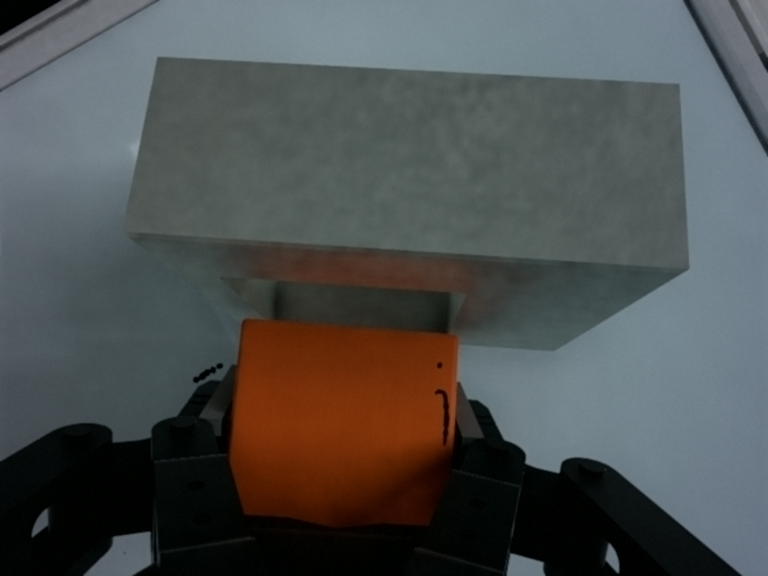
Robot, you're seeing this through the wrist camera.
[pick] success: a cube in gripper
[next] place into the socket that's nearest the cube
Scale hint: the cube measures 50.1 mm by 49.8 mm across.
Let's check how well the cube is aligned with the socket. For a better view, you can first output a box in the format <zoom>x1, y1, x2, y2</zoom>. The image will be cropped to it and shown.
<zoom>60, 106, 530, 576</zoom>
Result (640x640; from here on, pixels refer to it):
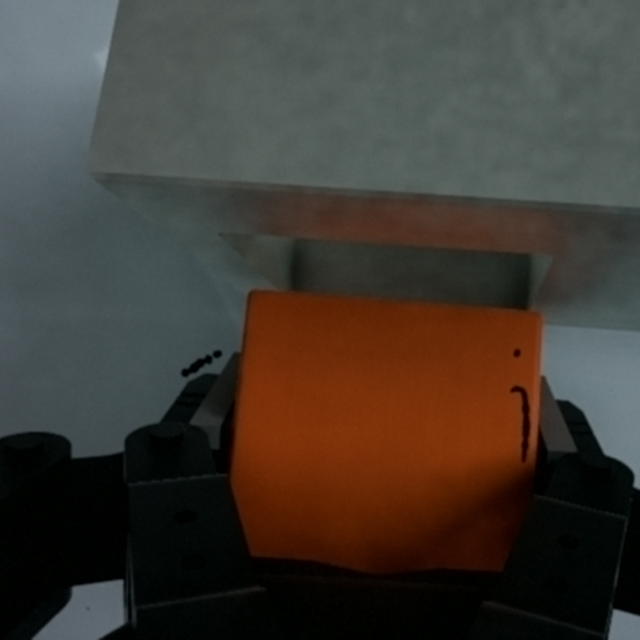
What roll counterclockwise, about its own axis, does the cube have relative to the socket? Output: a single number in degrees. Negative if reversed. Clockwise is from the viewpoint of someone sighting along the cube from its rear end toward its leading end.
-6
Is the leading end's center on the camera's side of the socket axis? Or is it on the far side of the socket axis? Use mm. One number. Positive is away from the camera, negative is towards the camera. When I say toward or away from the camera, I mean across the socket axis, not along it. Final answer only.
16.0
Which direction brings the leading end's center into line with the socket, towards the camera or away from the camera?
Towards
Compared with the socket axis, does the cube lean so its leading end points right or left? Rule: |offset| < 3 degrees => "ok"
ok
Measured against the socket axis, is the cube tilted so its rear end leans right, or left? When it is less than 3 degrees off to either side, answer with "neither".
neither
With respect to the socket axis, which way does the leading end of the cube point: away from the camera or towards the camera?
Towards
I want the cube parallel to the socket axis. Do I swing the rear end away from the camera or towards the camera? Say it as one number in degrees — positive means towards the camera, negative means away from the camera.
5
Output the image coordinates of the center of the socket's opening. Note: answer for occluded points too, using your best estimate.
x=396, y=280
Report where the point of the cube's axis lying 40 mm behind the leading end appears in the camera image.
x=378, y=522
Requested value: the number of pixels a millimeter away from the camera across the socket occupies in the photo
1.2
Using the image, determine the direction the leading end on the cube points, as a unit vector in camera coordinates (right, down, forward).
[0.07, -0.98, 0.16]
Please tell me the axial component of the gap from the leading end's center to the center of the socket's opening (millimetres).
2.8 mm
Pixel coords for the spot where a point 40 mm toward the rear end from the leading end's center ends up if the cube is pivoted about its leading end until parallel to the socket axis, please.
x=375, y=524
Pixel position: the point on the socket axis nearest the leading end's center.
x=395, y=295
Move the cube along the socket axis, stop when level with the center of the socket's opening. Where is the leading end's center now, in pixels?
x=396, y=297
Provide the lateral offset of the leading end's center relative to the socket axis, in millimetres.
16.0 mm
